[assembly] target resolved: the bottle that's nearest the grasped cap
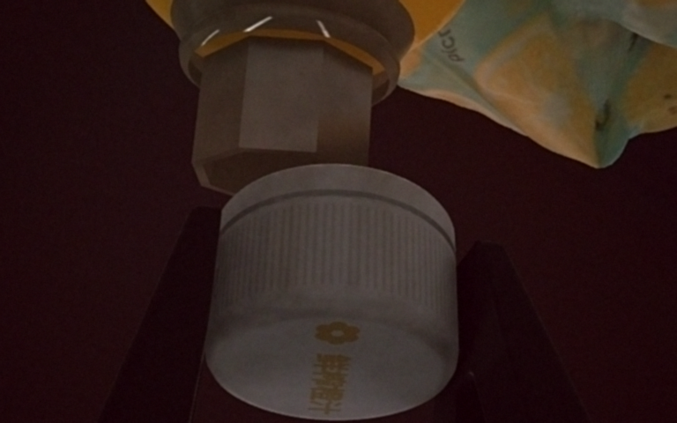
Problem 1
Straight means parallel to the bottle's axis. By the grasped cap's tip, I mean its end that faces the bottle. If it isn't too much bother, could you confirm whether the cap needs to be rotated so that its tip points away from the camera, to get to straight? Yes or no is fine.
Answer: No
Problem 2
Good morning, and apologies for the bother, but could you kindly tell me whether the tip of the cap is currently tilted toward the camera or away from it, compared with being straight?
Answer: Away
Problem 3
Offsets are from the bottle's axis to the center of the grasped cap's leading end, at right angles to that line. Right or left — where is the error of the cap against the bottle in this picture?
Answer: Right
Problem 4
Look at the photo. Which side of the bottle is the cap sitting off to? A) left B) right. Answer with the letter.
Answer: B
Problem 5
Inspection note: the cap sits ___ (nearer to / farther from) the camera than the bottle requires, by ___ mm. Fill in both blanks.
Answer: Nearer to, 6 mm
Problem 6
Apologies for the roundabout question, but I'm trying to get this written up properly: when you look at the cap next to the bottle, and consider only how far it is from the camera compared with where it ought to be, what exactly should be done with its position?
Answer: Move it farther from the camera
